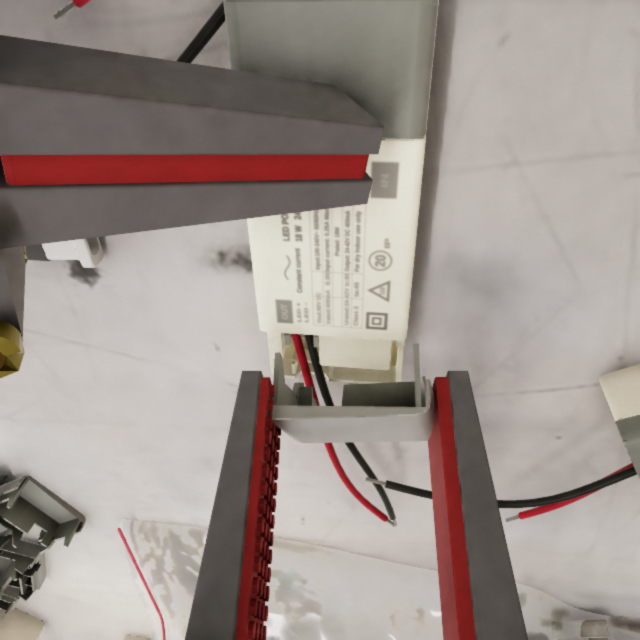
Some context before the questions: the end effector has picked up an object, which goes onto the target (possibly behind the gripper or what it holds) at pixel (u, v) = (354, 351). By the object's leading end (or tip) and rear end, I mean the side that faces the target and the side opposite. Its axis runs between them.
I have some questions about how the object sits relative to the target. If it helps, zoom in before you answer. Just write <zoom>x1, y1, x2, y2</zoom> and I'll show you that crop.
<zoom>210, 240, 470, 500</zoom>
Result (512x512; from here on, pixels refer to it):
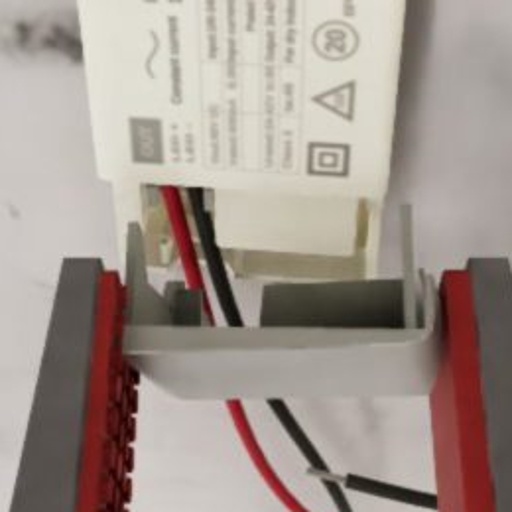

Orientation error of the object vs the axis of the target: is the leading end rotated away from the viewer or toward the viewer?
Toward

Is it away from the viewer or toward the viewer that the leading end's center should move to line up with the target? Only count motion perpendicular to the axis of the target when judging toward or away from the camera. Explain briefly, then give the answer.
Leading end at [282, 244], target at [284, 220]
Gap along the axis ≈ 8.8 mm
Pushed straight on, it lands at [287, 201]
Its miss has a component of 18.5 px toward the viewer
Scale that way ≈ 5.47 px/mm
Offset = 18.5 / 5.47 = 3.4 mm
Final answer: Away

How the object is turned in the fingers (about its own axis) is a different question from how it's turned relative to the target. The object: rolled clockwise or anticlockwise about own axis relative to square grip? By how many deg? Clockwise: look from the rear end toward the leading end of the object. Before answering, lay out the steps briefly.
Across its leading end, its midline runs from [154, 251] to [419, 236]
Square in the fingers, that would run from [148, 242] to [419, 246]
So it's rolled about 12° anticlockwise
Final answer: 12° anticlockwise

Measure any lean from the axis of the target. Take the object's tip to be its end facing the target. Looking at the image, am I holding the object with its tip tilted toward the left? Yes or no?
Yes

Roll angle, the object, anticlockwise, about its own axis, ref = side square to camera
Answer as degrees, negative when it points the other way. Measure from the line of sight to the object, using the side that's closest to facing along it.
12

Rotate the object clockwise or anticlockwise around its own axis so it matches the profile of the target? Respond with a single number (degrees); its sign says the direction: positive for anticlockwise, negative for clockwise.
-11

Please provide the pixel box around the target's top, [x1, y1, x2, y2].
[212, 179, 360, 259]

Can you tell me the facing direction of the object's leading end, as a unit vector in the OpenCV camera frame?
[0.04, -0.90, 0.43]

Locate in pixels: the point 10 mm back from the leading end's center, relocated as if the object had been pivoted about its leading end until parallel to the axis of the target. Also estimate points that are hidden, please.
[276, 298]
